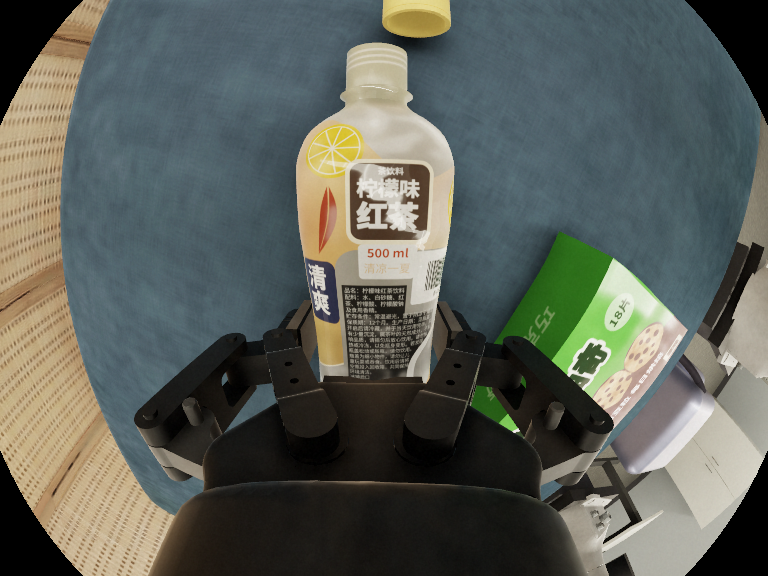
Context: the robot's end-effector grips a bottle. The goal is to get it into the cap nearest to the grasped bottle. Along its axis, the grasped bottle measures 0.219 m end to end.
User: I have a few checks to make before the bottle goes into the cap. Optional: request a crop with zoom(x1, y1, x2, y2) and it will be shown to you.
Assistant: zoom(190, 0, 540, 350)
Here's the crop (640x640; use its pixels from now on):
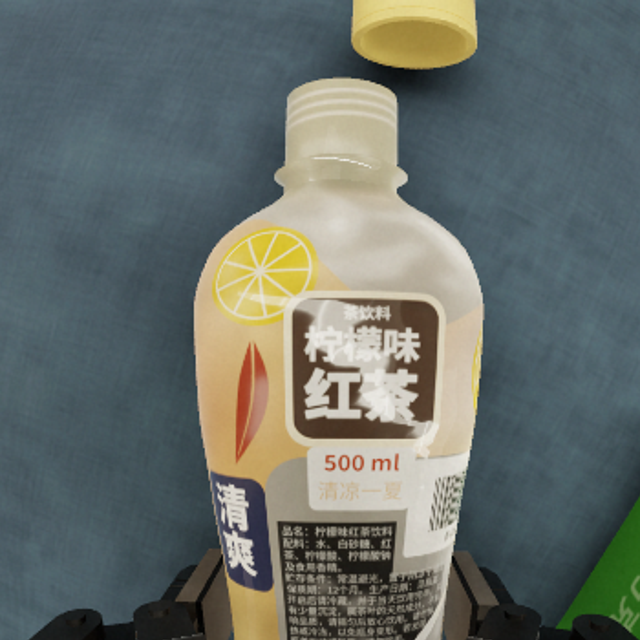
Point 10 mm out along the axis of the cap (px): (414, 76)
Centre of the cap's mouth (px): (414, 44)
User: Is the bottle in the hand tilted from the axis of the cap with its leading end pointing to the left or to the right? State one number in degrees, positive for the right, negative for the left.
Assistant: 0
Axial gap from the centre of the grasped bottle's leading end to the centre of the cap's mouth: 19.3 mm
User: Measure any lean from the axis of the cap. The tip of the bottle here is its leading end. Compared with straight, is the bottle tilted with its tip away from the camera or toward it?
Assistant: It's tilted with its tip away from the camera.
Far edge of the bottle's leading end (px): (345, 122)
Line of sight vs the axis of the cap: 61°
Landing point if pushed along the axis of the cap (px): (343, 37)
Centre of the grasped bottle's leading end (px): (342, 101)
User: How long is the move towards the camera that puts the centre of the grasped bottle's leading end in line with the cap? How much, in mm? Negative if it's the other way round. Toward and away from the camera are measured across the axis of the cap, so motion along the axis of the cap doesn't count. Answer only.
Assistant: -3.4
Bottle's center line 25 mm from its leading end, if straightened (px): (340, 195)
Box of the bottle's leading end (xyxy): [287, 77, 397, 122]
